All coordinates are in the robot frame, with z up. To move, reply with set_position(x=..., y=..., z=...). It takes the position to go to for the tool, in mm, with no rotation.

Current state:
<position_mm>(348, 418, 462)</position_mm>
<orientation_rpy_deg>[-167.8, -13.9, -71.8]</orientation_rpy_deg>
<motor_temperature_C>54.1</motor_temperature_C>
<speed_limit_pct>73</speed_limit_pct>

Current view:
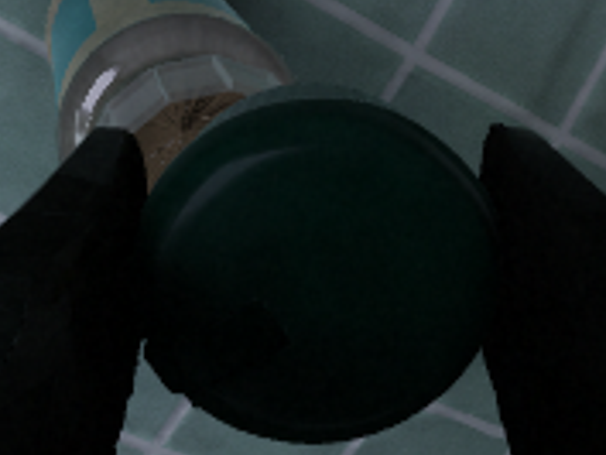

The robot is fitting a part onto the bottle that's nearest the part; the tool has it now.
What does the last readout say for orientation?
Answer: [-167.8, -13.9, -71.8]
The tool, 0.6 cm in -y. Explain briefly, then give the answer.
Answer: Now at (348, 418, 462)
Move by (0, -6, 0)
x: 348 + 0 = 348
y: 418 - 6 = 412
z: 462 + 0 = 462
=> set_position(x=348, y=412, z=462)
